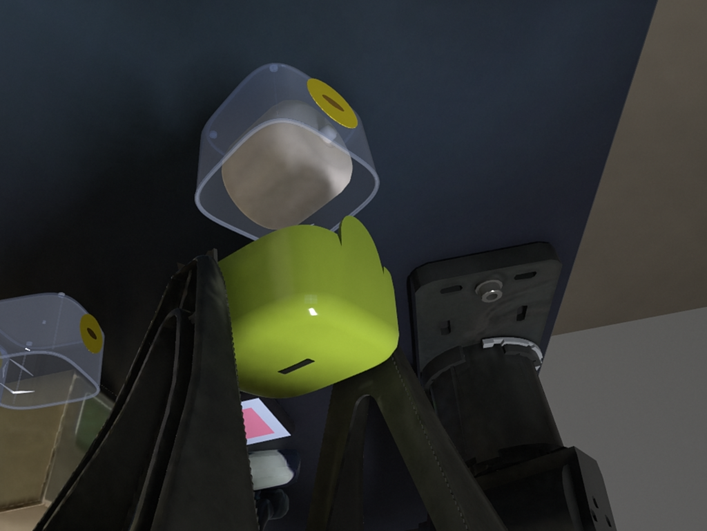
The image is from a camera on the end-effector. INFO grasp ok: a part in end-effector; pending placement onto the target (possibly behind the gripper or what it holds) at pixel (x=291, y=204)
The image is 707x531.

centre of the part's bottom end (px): (286,257)
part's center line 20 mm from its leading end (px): (292,325)
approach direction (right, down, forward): [-0.14, -0.79, 0.60]
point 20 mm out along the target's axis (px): (297,256)
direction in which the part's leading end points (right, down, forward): [-0.14, -0.83, 0.54]
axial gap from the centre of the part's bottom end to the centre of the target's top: 25.2 mm
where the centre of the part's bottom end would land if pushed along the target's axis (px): (280,189)
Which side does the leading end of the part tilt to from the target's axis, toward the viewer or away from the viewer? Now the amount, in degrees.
4 degrees toward
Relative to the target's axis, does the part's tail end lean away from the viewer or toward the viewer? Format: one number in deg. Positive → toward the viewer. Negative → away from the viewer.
-4
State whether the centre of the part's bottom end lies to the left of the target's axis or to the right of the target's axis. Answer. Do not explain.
left
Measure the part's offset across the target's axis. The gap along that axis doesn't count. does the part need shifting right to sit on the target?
yes
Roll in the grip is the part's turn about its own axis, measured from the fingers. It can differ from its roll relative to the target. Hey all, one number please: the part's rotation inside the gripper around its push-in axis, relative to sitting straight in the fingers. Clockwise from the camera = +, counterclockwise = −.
10°
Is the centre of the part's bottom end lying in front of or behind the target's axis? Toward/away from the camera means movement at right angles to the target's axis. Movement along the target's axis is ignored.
in front
